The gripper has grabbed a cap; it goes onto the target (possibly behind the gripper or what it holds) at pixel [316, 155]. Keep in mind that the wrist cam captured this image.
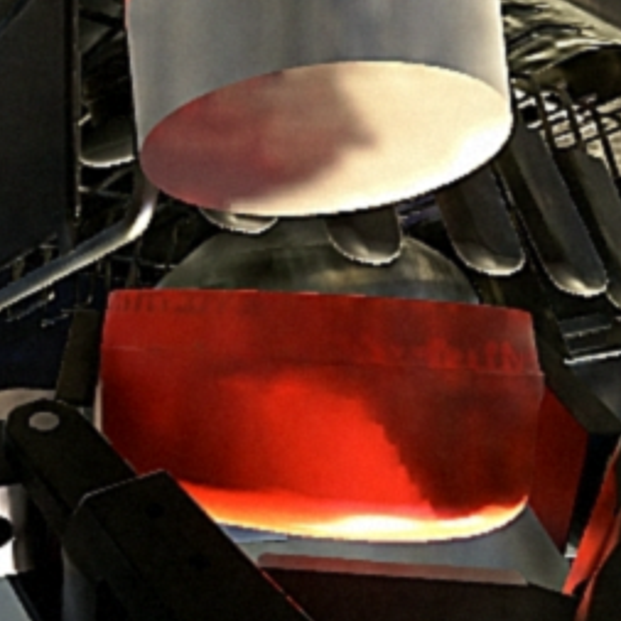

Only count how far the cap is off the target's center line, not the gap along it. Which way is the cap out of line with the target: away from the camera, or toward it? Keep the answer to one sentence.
It is out of line away from the camera.

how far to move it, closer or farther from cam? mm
closer, 2.7 mm

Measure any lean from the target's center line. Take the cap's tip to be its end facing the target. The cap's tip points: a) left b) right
b

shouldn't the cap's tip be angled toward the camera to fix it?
no

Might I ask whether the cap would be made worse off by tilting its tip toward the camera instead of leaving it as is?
Yes

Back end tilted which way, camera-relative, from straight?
Away from the camera.

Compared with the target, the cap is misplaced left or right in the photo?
Left

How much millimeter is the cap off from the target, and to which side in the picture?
3.9 mm to the left
